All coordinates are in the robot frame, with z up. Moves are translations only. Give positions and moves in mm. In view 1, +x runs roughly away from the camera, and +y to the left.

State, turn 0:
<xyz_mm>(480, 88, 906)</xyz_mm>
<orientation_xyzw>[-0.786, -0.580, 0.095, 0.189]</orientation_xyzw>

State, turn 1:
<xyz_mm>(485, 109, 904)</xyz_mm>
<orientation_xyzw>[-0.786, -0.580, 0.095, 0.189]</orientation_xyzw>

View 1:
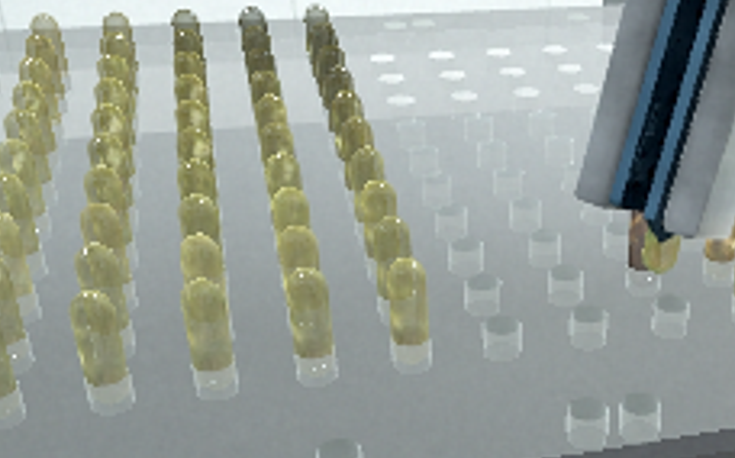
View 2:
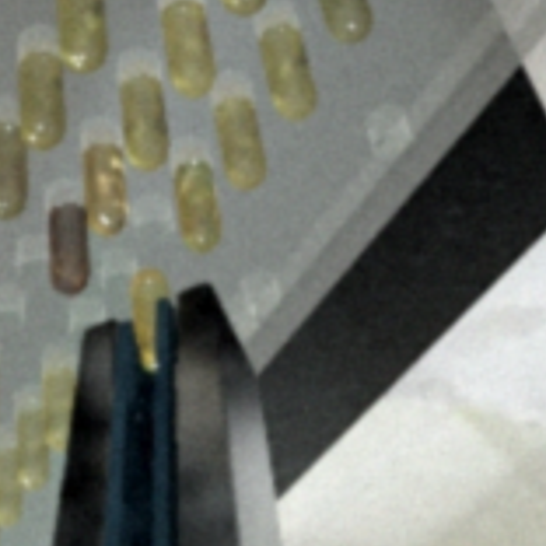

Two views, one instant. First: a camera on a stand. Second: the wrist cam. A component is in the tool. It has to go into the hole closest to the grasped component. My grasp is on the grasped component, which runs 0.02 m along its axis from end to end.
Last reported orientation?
[-0.786, -0.580, 0.095, 0.189]
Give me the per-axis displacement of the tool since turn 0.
(5, 21, -2)
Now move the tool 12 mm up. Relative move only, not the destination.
(0, 0, 12)
